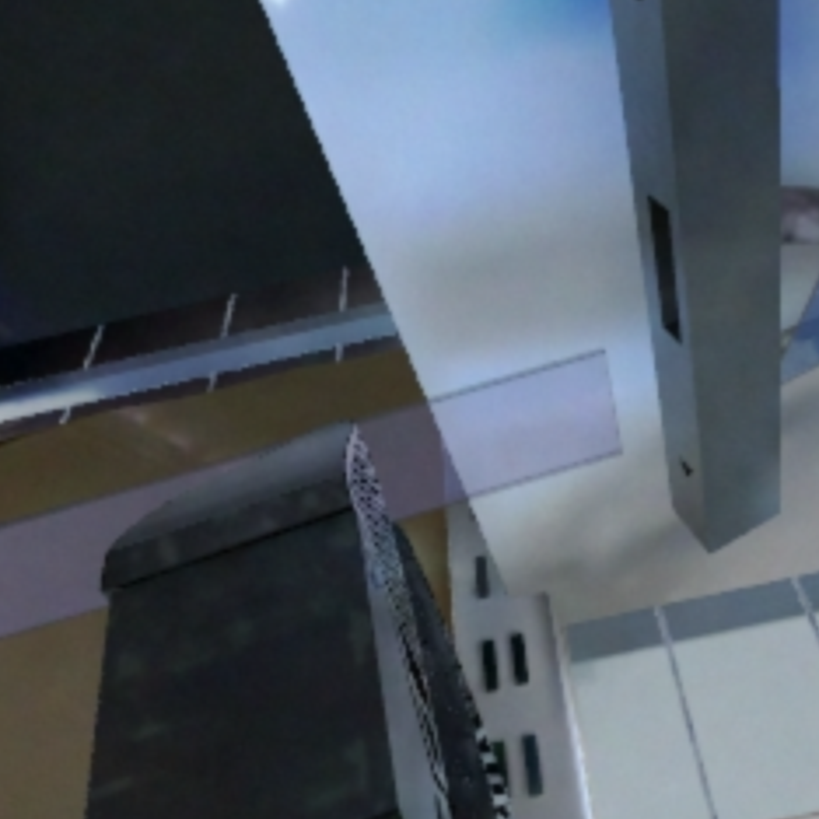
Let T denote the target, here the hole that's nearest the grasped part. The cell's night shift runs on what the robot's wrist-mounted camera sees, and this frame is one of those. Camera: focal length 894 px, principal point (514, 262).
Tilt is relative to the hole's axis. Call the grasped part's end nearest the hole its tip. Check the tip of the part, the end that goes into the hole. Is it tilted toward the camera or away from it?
Toward the camera
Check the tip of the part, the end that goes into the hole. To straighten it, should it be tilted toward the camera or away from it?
Away from it
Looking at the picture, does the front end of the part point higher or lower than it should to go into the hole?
lower
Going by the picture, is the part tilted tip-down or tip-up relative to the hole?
tip-down
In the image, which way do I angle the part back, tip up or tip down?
Tip up
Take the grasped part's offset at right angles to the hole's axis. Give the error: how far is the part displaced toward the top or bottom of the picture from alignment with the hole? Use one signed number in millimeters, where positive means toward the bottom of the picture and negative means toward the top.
+17.0 mm
